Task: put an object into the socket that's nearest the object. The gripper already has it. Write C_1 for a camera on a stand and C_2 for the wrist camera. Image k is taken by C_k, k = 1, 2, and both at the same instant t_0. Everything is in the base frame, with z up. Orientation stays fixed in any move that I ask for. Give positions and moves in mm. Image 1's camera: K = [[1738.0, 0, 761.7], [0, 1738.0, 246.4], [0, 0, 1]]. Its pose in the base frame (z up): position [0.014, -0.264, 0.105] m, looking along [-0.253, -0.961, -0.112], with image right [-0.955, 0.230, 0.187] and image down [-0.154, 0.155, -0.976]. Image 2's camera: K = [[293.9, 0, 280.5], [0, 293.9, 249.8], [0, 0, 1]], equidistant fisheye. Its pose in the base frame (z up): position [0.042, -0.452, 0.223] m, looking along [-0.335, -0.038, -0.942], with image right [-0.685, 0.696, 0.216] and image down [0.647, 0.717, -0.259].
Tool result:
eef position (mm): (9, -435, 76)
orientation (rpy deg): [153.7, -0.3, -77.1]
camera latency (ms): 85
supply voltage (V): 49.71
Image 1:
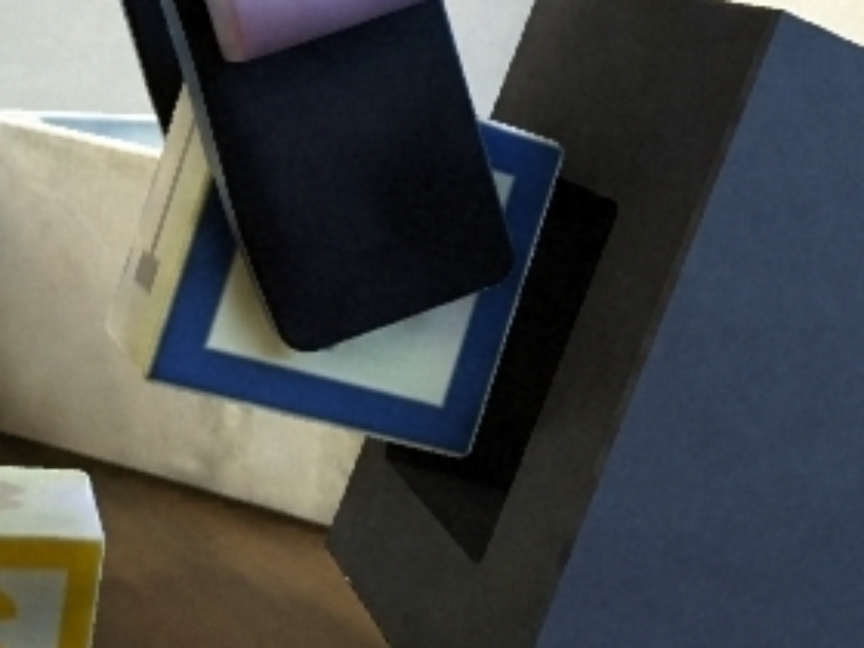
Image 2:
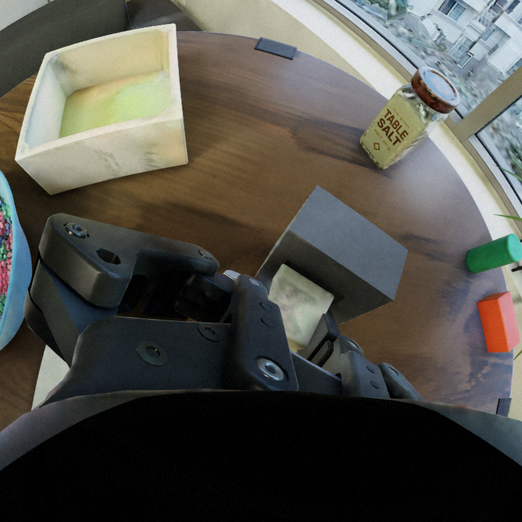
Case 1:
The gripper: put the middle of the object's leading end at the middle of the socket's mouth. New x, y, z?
(6, -433, 71)

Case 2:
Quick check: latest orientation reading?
[153.7, -0.3, -77.1]
